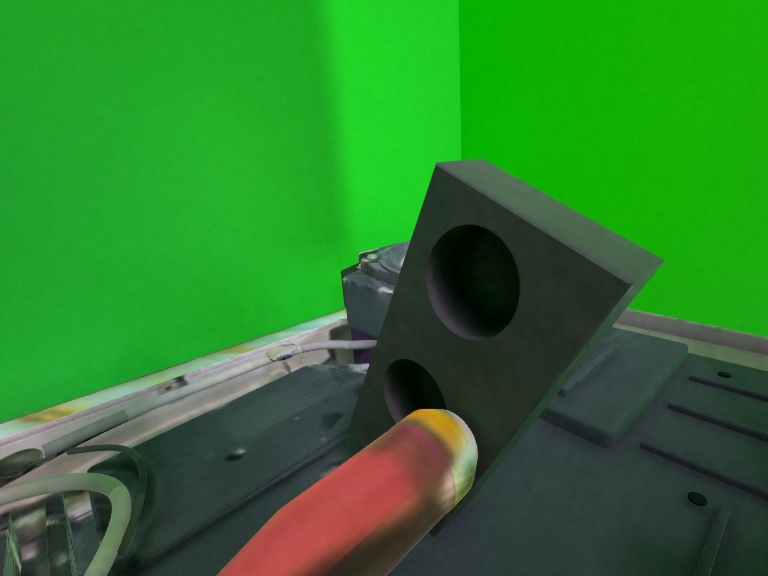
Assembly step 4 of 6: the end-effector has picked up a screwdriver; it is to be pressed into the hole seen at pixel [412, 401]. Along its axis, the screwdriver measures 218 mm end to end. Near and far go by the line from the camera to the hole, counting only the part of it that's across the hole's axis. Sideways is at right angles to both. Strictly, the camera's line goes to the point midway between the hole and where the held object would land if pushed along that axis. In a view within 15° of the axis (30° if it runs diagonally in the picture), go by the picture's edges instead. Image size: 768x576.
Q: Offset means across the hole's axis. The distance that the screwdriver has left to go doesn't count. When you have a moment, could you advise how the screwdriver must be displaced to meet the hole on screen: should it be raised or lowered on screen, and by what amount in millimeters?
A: Raised, 17.0 mm
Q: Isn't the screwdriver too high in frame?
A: No
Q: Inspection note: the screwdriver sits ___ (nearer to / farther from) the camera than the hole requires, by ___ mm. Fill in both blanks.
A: Nearer to, 7.9 mm
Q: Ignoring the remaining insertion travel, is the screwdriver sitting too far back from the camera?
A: No.
